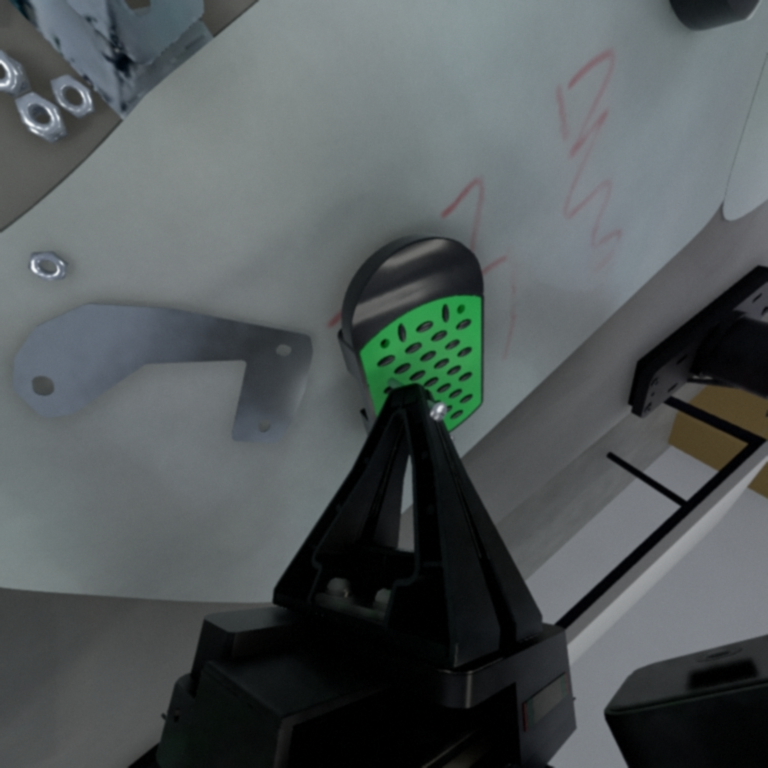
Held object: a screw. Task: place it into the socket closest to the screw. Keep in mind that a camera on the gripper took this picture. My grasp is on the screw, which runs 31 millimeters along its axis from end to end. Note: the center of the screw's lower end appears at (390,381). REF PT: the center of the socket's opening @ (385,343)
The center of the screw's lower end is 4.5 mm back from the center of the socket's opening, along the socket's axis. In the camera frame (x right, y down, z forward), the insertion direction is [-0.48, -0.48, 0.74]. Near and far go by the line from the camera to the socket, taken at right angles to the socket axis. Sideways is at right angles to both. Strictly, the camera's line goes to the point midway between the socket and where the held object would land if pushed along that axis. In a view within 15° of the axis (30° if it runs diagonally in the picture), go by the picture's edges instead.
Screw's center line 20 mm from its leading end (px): (421,401)
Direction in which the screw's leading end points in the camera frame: [-0.55, -0.37, 0.74]
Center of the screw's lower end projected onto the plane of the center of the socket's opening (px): (385,376)
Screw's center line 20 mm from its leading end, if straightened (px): (417,406)
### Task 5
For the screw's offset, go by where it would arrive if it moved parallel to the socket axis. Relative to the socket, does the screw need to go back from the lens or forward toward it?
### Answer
Forward toward the lens, 12.1 mm.
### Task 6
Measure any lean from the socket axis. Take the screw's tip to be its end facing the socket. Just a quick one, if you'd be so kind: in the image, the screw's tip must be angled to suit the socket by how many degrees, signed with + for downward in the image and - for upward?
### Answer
-7°
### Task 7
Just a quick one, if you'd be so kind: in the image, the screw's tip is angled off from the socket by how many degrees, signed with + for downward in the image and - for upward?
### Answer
+7°
